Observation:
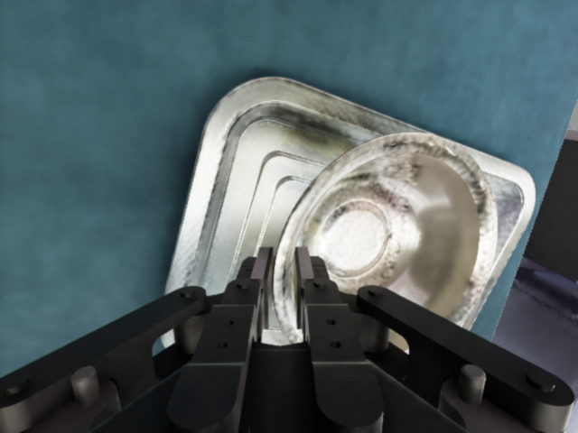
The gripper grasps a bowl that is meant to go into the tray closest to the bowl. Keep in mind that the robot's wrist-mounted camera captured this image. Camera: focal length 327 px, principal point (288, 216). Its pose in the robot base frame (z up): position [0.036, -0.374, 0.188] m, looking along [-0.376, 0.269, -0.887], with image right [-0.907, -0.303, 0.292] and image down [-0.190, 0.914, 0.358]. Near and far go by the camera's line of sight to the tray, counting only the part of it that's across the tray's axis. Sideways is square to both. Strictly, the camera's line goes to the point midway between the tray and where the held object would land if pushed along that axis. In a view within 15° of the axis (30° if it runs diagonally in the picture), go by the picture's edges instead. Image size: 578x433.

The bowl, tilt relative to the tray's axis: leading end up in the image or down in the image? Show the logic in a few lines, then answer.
Leading end at (354, 240)
30 mm back along its center line: (383, 257)
If it were straight, that would be at (380, 263)
The difference has a component of 6.0 px up in the image
At about 1.87 px/mm, that's 6.0 / 1.87 = 3.2 mm
Its tail end leans asin(3.2 / 30) = 6° that way, so its leading end points down in the image
Final answer: down
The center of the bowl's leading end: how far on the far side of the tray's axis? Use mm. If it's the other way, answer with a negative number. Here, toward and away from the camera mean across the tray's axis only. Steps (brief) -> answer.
Leading end at (354, 240), tray at (370, 265)
Gap along the axis ≈ 4.9 mm
Pushed straight in, it lands at (350, 236)
Its miss has a component of 34.0 px toward the camera
Scale that way ≈ 1.2 px/mm
Offset = 34.0 / 1.2 = 28.3 mm
Final answer: -28.3
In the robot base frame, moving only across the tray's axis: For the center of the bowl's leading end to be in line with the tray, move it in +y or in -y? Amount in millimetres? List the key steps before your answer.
Move down in the image ≈ 4.7 mm, along [0.45, 0.89, 0.00]
Move away from the camera ≈ 28.4 mm, along [-0.89, 0.45, 0.00]
y: 4.7 × 0.89 + 28.4 × 0.45 = 17.0 mm
Final answer: +y, 17.0 mm
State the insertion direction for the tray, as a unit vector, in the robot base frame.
[0.00, 0.00, -1.00]
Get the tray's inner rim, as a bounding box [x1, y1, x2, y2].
[171, 87, 535, 362]
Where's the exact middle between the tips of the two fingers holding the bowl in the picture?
(283, 271)
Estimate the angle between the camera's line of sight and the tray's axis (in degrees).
43°
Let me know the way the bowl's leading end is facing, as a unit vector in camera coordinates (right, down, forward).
[-0.33, -0.25, 0.91]
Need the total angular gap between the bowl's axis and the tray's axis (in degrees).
7°
